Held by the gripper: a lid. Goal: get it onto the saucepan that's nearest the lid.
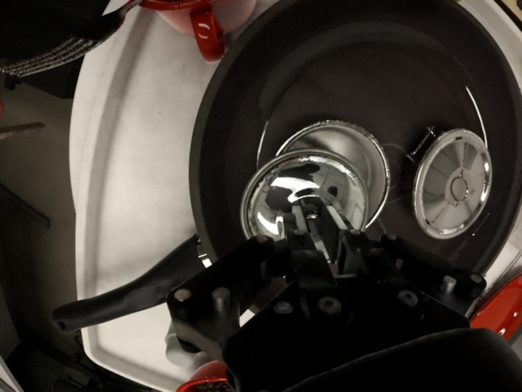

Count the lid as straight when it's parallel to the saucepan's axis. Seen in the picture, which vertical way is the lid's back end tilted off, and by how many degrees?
Down, 2.1°
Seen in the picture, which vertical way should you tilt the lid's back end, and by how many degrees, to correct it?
Up, 2.1°
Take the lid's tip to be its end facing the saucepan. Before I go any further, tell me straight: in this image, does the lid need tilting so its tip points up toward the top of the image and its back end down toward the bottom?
No
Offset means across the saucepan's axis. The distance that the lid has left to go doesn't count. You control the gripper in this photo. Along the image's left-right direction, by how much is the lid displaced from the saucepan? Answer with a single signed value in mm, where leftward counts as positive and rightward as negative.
+21 mm
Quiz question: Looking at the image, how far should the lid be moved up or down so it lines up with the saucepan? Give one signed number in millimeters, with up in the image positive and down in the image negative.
+16 mm
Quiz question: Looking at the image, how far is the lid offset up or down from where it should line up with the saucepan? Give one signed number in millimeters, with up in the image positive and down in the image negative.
-16 mm
